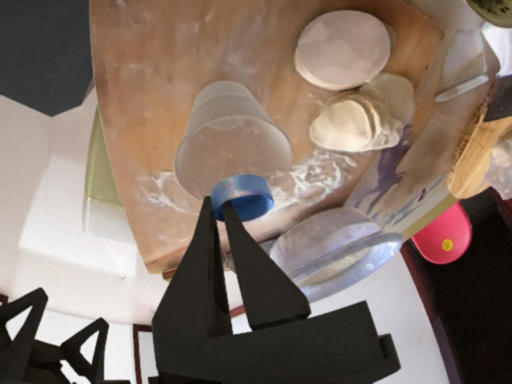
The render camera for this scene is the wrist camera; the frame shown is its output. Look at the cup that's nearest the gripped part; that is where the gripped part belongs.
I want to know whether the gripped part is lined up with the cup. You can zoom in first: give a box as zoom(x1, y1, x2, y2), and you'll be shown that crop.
zoom(140, 50, 340, 250)
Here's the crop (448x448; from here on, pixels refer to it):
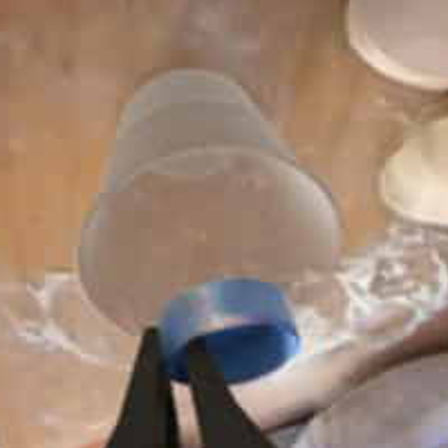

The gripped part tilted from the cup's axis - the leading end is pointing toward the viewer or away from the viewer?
Toward

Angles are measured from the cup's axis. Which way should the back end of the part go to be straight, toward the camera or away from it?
Toward the camera, by 10°.

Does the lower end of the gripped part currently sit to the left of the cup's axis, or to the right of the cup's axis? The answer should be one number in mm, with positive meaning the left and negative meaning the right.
0
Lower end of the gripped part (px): x=223, y=314
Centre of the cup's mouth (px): x=212, y=264
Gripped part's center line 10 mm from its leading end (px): x=230, y=350
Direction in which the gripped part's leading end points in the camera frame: [-0.20, -0.86, 0.47]

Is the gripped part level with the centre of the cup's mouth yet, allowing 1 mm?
No
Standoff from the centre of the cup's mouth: 18 mm
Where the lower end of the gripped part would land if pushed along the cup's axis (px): x=214, y=264
